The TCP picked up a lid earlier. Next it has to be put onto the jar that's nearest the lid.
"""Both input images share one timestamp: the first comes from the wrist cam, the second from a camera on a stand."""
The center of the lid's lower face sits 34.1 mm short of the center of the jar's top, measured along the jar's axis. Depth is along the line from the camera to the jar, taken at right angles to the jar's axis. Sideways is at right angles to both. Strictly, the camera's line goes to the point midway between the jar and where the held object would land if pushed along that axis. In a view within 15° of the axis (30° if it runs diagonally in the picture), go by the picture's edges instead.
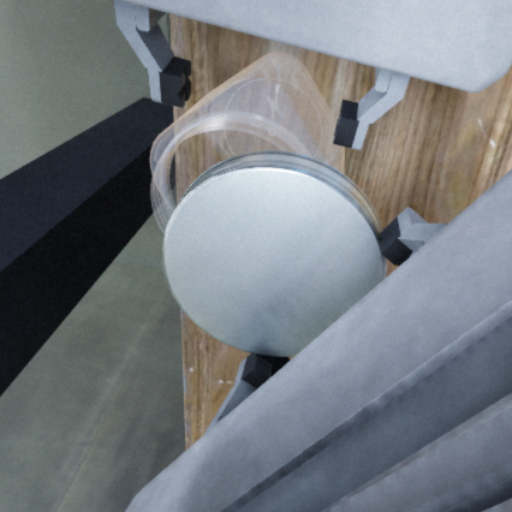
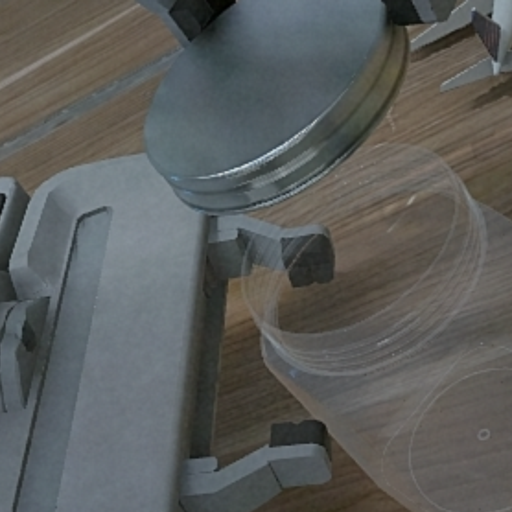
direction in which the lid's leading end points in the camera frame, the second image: [0.48, 0.48, 0.73]
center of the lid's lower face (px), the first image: (279, 254)
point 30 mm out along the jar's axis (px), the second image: (297, 168)
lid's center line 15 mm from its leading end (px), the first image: (274, 274)
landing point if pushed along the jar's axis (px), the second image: (336, 184)
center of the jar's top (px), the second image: (344, 235)
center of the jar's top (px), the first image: (234, 210)
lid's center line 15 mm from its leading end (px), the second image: (256, 67)
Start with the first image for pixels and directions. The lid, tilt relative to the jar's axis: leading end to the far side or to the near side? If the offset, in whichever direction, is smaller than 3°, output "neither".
neither
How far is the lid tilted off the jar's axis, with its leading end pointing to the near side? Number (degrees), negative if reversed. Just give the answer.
-1
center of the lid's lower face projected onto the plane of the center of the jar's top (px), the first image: (288, 216)
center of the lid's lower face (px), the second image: (283, 105)
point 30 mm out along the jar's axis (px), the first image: (218, 242)
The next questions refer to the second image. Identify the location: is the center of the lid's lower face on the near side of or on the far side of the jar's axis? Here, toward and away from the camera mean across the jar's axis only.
far side
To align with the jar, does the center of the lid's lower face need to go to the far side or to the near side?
near side
